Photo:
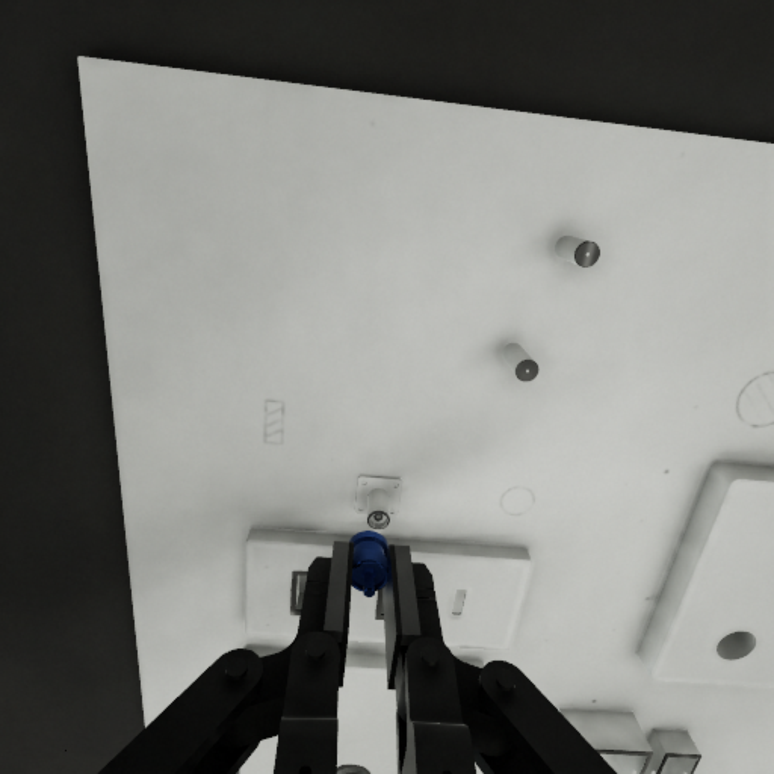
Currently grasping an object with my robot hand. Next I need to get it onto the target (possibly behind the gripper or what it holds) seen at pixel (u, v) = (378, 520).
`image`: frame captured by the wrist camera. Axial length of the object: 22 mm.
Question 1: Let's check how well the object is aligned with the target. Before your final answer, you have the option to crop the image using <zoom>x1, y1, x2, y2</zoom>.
<zoom>310, 450, 470, 610</zoom>
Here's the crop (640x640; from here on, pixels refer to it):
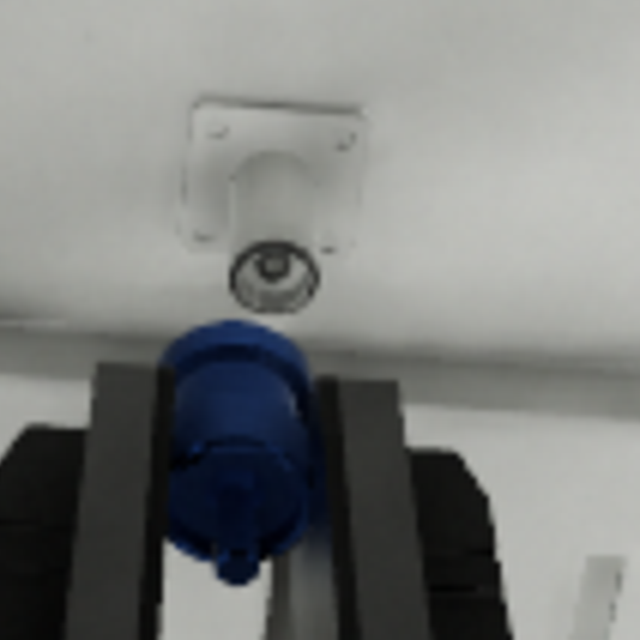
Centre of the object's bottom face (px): (232, 383)
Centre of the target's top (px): (274, 281)
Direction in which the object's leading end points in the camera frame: [-0.04, -0.36, 0.93]
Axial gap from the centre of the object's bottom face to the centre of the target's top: 10.4 mm
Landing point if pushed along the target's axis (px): (233, 309)
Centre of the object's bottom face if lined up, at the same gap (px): (275, 354)

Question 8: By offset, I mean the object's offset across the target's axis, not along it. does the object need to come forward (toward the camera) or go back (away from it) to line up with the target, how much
forward, 3.2 mm

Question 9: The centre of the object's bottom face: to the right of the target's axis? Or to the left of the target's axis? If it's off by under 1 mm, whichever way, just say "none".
Left

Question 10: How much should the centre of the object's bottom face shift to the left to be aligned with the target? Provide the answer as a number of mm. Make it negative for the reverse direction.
-3.8
